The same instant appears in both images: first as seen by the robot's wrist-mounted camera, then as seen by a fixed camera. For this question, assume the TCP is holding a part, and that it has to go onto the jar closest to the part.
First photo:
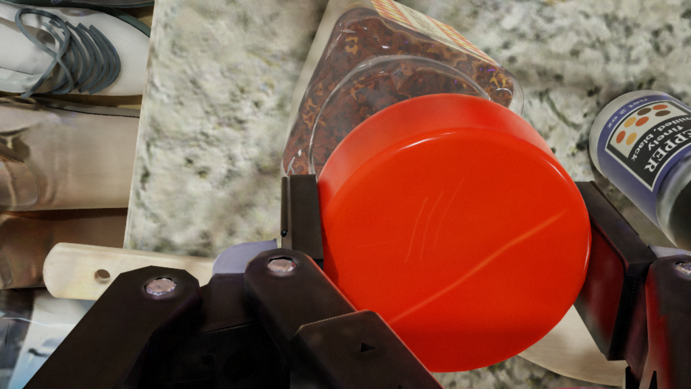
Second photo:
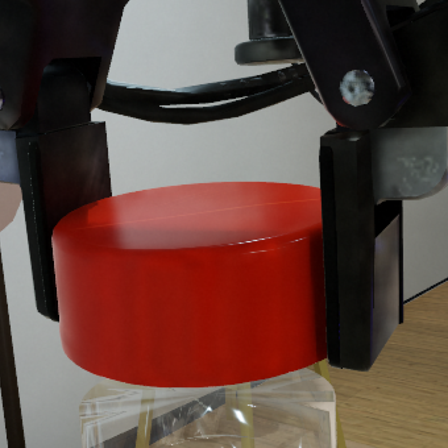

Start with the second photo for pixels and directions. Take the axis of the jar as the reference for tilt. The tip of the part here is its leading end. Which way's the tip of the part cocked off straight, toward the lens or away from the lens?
Away
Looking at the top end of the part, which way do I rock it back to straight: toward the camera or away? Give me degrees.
Away from the camera, 5°
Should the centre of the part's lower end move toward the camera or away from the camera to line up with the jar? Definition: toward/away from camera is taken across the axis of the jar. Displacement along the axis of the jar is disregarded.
Away
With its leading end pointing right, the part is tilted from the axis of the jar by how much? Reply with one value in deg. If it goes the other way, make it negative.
1
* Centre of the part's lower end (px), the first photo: (436,213)
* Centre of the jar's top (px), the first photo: (414,178)
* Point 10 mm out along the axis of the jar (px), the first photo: (419,192)
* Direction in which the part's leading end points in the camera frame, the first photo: [-0.05, -0.42, 0.91]
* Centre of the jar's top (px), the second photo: (205,394)
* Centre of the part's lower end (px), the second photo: (209,322)
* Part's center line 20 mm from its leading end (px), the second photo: (201,219)
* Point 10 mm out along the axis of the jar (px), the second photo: (202,345)
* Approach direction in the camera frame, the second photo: [0.07, 0.99, 0.13]
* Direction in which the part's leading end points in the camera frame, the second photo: [0.09, 0.97, 0.22]
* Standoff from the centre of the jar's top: 15.7 mm
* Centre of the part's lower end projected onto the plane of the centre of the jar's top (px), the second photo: (215,402)
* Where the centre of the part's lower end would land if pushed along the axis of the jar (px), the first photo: (428,190)
